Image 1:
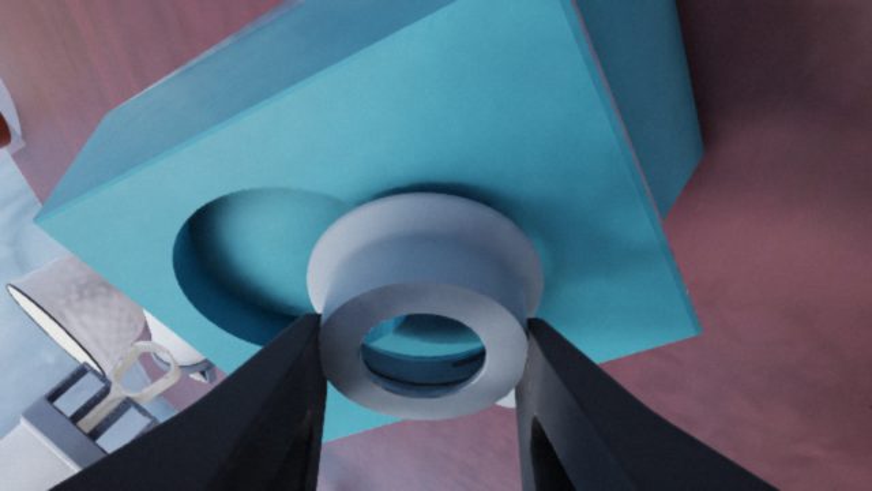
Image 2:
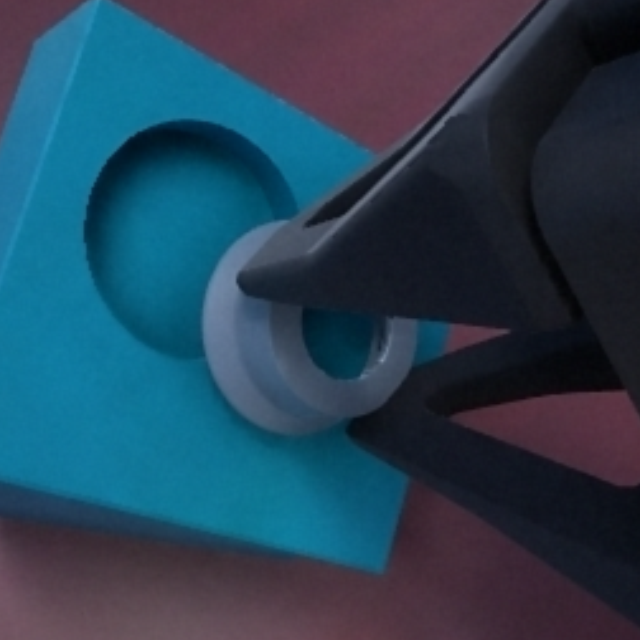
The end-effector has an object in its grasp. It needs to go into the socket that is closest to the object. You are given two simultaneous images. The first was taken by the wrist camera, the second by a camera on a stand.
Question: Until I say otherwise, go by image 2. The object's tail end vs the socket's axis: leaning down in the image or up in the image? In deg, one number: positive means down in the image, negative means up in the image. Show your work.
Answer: Leading end at (296, 328)
10 mm back along its center line: (330, 325)
If it were straight, that would be at (328, 327)
The difference has a component of 1.9 px up in the image
At about 5.88 px/mm, that's 1.9 / 5.88 = 0.3 mm
Its tail end leans asin(0.3 / 10) = 2° that way, so its leading end points down in the image
Answer: -2
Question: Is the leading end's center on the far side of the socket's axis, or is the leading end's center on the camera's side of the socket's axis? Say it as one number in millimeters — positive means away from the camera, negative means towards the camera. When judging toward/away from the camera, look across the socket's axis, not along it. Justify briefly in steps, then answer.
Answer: Image 2: leading end at (296, 328), socket at (202, 241)
Image 1: leading end at (425, 286), socket at (296, 281)
Let g be the gap along the axis, d the offset away from image 2's camera, and s the offset downward in image 2
s ≈ 16.2 mm
In image 2 it looks 13.2 mm out along the axis: 0.46 g + 0.88 d - 0.1 s = 13.2
In image 1 it looks -3.5 mm out along the axis: 0.74 g - 0.63 d + 0.23 s = -3.5
Solving: g = 3.2 mm, d = 15.2 mm
Answer: 15.2
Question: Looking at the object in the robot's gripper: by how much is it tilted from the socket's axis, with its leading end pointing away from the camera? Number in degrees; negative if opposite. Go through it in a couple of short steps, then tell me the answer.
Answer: If it were straight, the object would be seen about 32° from end-on
It's seen about 35° from end-on
Its tail end leans 35 - 32 = 3° away from the camera, so its leading end points towards the camera
Answer: -3
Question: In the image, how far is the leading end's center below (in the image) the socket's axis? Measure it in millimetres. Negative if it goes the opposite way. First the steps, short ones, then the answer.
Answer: Leading end at (296, 328), socket at (202, 241)
Gap along the axis ≈ 3.2 mm
Pushed straight in, it lands at (287, 328)
Its miss has a component of 92.8 px down in the image
Scale that way ≈ 5.73 px/mm
Offset = 92.8 / 5.73 = 16.2 mm
Answer: 16.2
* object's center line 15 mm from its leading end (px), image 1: (423, 358)
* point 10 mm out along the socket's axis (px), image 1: (286, 327)
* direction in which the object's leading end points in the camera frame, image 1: [0.01, -0.65, 0.76]
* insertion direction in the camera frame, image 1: [0.01, -0.69, 0.72]
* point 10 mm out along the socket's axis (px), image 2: (231, 237)
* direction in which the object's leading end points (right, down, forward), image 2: [-0.63, 0.00, 0.78]
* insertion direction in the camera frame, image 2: [-0.60, -0.04, 0.80]
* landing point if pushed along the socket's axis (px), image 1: (425, 272)
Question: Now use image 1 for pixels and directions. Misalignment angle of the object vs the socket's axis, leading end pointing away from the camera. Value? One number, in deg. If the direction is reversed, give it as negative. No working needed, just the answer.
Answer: 3
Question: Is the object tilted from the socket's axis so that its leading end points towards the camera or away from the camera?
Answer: away
